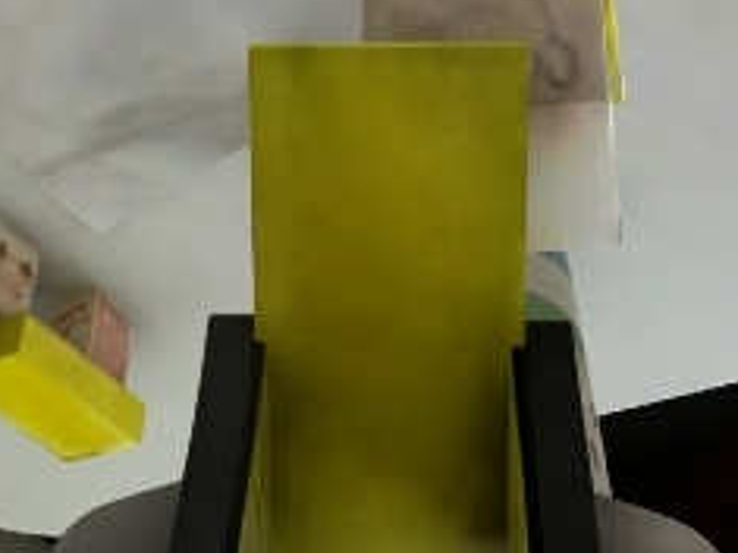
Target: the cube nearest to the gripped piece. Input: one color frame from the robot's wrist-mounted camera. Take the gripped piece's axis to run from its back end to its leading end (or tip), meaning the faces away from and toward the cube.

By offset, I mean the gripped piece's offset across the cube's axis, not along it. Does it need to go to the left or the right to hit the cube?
right
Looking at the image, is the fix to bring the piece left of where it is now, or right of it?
The fix is to bring it right.
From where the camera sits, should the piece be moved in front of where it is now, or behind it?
in front
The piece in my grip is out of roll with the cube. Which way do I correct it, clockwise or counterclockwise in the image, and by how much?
Counterclockwise, by 9°.
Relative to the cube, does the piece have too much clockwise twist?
Yes.
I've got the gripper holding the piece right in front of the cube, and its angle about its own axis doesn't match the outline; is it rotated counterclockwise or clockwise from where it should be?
It's rotated 9° clockwise from where it should be.
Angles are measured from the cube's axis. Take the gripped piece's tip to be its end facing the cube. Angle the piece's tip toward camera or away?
toward
